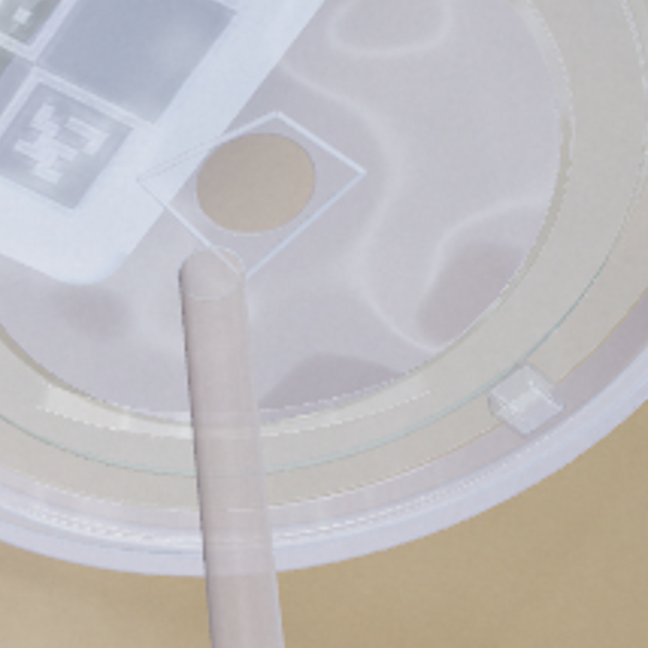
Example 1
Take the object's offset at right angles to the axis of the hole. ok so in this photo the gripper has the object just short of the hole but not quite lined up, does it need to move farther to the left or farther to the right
farther to the right
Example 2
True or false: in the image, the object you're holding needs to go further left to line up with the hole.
False
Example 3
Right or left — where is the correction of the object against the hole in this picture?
Right
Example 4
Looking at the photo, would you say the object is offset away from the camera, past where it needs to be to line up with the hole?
No
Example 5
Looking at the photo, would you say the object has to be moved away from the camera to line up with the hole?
Yes
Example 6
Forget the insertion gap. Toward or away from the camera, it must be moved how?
Away from the camera
